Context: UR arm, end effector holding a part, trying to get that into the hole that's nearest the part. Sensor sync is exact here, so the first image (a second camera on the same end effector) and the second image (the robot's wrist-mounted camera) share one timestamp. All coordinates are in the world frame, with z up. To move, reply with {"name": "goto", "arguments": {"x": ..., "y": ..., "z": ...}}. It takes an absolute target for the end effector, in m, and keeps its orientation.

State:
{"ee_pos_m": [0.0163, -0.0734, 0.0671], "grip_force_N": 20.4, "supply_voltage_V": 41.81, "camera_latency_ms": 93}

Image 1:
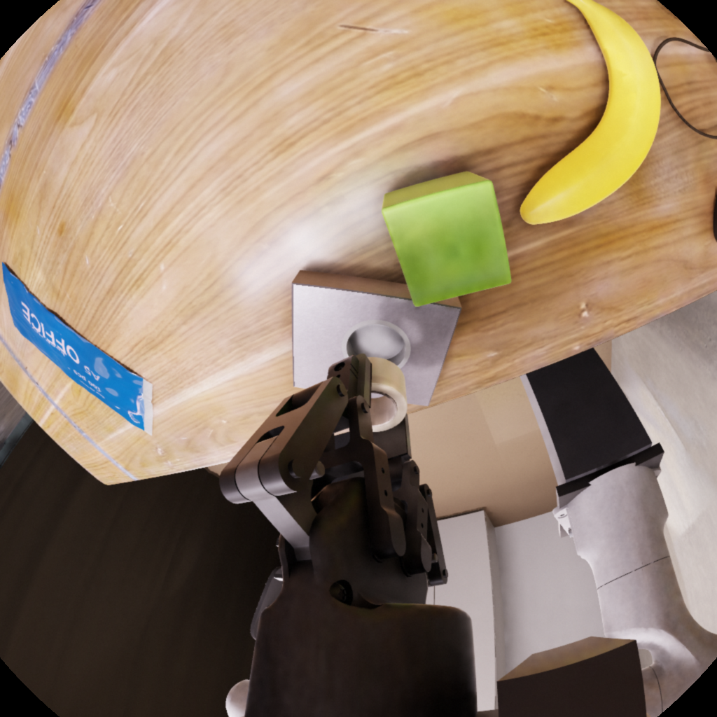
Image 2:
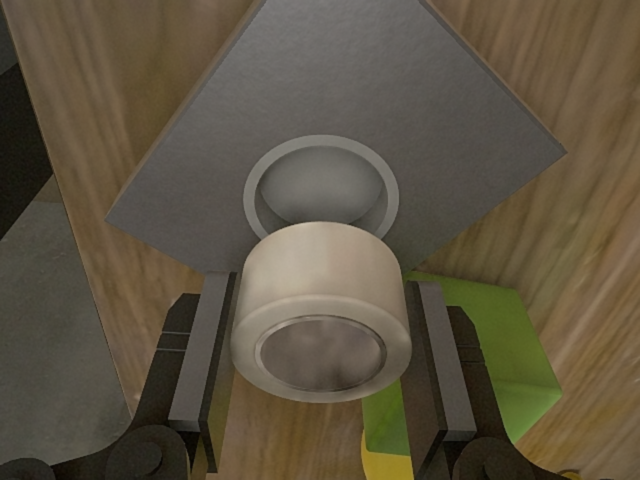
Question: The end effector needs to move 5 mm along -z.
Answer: {"name": "goto", "arguments": {"x": 0.0163, "y": -0.0734, "z": 0.0621}}

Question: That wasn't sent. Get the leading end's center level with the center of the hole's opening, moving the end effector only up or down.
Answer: {"name": "goto", "arguments": {"x": 0.0163, "y": -0.0734, "z": 0.0337}}
